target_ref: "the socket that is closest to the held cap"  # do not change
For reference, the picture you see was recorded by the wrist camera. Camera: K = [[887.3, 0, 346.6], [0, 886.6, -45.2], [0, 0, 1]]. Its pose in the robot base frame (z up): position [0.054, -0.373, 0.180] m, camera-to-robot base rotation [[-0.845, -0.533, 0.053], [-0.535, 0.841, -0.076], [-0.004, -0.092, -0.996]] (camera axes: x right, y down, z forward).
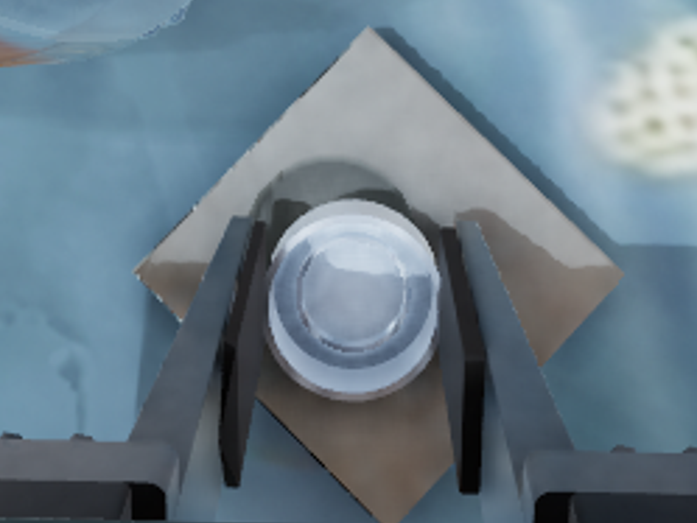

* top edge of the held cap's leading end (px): (353, 198)

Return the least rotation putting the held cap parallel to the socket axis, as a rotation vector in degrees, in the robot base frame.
[3, 2, 0]

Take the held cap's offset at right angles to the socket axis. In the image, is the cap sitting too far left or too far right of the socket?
Right

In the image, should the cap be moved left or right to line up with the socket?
Left
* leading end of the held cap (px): (353, 285)

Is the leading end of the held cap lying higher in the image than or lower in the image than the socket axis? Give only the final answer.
lower

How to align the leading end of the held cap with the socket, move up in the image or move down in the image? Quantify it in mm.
6.7 mm up

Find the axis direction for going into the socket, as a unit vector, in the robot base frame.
[0.00, 0.00, -1.00]
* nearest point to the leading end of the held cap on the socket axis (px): (329, 250)

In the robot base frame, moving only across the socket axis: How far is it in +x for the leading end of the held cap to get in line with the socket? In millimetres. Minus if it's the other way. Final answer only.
7.5

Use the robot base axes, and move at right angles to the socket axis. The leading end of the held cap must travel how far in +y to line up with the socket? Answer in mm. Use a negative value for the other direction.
-3.1
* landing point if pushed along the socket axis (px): (353, 278)
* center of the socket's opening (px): (330, 245)
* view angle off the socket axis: 13°

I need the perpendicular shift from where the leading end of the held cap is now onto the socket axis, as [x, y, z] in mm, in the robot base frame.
[7.5, -3.1, 0.0]
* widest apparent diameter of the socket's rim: 180 px
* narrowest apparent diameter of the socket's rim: 174 px
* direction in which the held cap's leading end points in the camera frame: [0.01, 0.03, 1.00]
